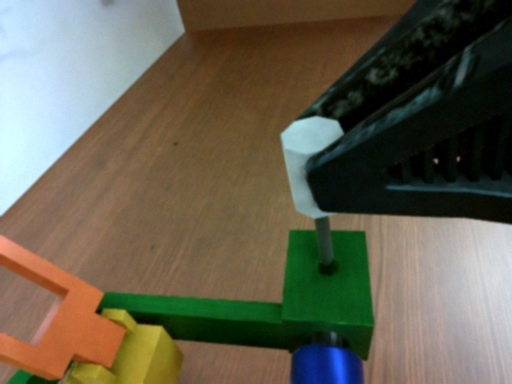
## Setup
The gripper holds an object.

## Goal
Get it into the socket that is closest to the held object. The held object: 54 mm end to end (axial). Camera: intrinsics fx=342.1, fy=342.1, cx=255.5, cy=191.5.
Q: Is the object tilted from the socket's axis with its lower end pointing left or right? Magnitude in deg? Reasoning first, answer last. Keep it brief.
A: Lower end at (327, 263)
50 mm back along its center line: (313, 147)
If it were straight, that would be at (324, 145)
The difference has a component of 11.2 px left
At about 4.21 px/mm, that's 11.2 / 4.21 = 2.7 mm
Its upper end leans asin(2.7 / 50) = 3° that way, so its lower end points right
Answer: Right, 3°

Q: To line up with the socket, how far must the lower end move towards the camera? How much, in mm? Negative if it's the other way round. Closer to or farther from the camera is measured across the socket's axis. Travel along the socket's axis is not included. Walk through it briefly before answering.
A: Lower end at (327, 263), socket at (326, 265)
Gap along the axis ≈ 1.2 mm
Pushed straight in, it lands at (327, 265)
Its miss has a component of 0.3 px farther from the camera
Scale that way ≈ 2.48 px/mm
Offset = 0.3 / 2.48 = 0.1 mm
Answer: 0.1

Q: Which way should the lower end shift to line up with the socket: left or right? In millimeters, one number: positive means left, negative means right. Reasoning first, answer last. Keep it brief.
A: Lower end at (327, 263), socket at (326, 265)
Gap along the axis ≈ 1.2 mm
Pushed straight in, it lands at (327, 265)
Its miss has a component of 0.8 px right
Scale that way ≈ 2.97 px/mm
Offset = 0.8 / 2.97 = 0.3 mm
Answer: 0.3
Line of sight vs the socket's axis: 34°
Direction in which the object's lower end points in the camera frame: [0.21, 0.71, 0.68]
